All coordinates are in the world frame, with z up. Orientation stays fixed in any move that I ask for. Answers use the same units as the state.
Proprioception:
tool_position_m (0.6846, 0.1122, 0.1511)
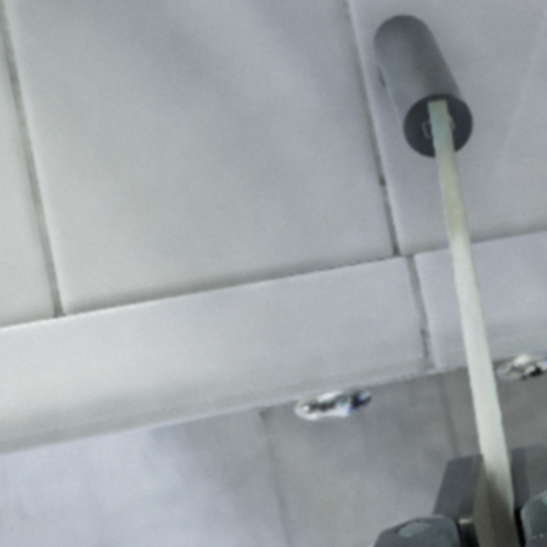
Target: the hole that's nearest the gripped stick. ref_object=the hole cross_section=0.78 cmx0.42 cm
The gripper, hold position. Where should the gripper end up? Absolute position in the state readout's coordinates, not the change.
(0.6846, 0.1122, 0.1511)
